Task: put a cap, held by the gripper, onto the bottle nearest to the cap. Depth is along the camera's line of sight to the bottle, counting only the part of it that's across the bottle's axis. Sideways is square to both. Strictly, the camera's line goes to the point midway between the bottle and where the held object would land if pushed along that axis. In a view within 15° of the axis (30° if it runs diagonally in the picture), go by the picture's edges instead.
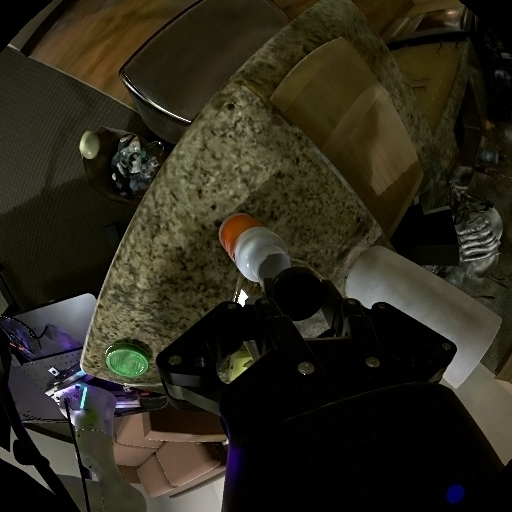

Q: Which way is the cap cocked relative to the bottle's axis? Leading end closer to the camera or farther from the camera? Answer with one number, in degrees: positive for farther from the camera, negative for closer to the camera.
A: 19.3
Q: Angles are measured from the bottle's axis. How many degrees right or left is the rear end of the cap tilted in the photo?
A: 10.2° left.
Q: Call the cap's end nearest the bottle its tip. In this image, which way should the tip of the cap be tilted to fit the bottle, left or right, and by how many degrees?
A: Left, 10.2 degrees
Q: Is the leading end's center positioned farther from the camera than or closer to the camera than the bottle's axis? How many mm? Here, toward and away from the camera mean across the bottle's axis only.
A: Farther, 3.7 mm
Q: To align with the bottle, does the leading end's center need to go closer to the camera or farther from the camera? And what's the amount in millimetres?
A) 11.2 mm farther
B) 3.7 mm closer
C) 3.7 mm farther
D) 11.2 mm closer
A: B
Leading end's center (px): (295, 290)
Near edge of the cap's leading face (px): (279, 272)
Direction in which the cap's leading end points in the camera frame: [-0.03, -0.31, 0.95]
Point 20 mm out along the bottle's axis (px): (286, 280)
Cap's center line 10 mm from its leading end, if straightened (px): (301, 297)
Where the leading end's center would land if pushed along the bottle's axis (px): (277, 272)
